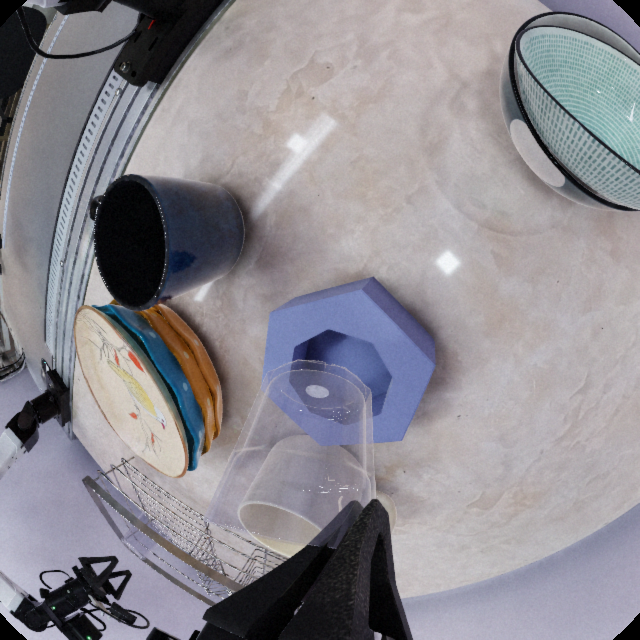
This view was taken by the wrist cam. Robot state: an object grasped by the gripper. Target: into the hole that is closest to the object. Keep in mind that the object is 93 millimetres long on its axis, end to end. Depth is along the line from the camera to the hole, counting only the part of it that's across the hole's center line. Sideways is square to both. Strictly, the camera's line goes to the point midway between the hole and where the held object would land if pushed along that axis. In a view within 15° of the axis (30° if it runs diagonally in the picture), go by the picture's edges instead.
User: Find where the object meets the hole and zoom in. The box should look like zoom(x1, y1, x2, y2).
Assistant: zoom(60, 230, 450, 620)
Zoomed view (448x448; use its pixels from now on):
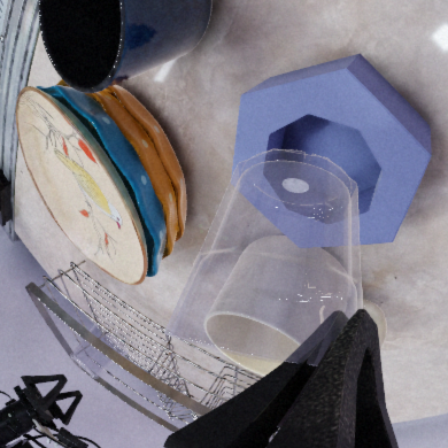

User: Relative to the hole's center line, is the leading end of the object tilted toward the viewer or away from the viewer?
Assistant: Toward
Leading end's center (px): x=296, y=181
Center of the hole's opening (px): x=319, y=173
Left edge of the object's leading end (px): x=242, y=166
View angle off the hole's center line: 34°
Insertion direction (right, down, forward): [0.33, -0.31, 0.89]
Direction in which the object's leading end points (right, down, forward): [0.15, -0.71, 0.69]
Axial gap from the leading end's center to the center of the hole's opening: 14 mm
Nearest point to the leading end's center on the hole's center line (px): x=312, y=186
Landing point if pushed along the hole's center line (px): x=304, y=169
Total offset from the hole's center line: 9 mm
